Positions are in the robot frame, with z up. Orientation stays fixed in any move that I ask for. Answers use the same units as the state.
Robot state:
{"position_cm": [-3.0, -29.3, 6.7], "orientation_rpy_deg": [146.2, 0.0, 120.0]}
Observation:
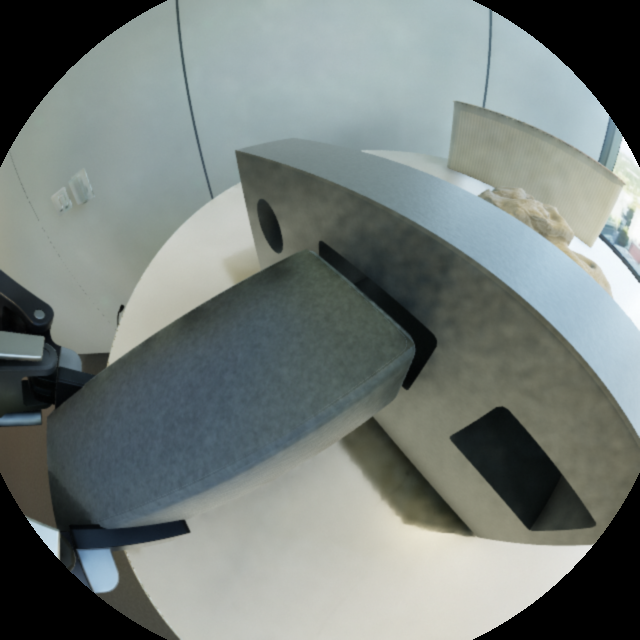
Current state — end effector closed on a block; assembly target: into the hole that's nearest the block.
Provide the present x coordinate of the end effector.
-3.0
